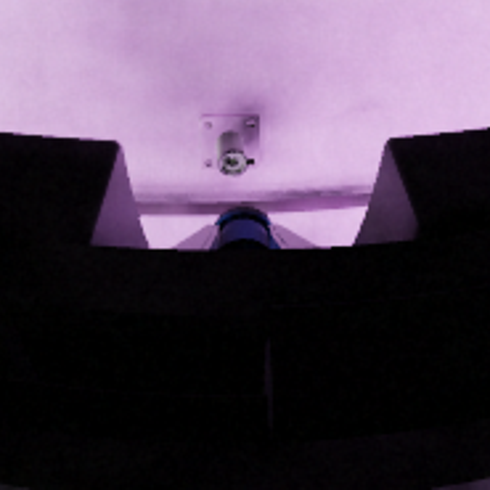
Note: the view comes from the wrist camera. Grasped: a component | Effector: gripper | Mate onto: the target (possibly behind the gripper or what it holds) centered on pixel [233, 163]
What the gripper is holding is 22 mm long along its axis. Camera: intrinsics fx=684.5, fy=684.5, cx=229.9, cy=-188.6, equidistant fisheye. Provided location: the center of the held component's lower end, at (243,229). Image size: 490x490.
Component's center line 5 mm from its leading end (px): (243,240)
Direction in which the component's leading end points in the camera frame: [0.01, 0.06, 1.00]
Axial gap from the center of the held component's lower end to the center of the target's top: 26.4 mm
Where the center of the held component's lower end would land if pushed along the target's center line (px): (236,184)
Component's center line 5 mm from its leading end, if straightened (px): (244,239)

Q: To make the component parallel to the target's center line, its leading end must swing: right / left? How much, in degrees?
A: Left, 3.8 degrees

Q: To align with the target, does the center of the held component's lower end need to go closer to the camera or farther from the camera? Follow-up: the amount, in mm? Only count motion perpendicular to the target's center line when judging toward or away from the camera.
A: Closer, 6.6 mm

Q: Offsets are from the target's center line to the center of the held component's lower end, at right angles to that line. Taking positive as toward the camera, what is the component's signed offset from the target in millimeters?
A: -6.6 mm
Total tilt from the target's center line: 4.2 degrees
